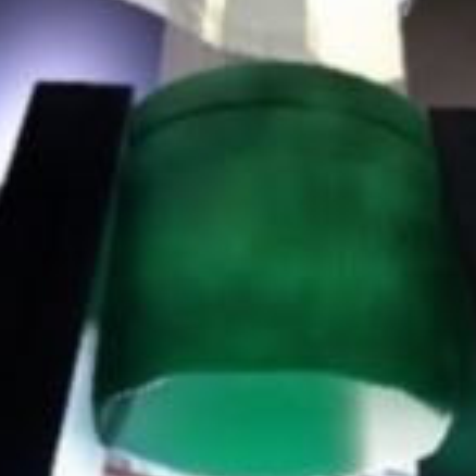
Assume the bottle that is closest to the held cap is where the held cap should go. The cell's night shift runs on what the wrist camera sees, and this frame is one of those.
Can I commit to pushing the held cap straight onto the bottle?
Yes. It's lined up and straight, so guide it straight on.
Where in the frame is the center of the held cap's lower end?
[277, 154]
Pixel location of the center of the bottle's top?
[285, 134]
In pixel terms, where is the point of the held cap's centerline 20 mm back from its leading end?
[270, 422]
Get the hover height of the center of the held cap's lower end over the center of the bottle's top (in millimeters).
1.3 mm
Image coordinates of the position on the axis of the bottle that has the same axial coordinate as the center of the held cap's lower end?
[285, 149]
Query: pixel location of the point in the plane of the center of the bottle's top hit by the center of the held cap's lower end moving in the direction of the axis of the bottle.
[277, 139]
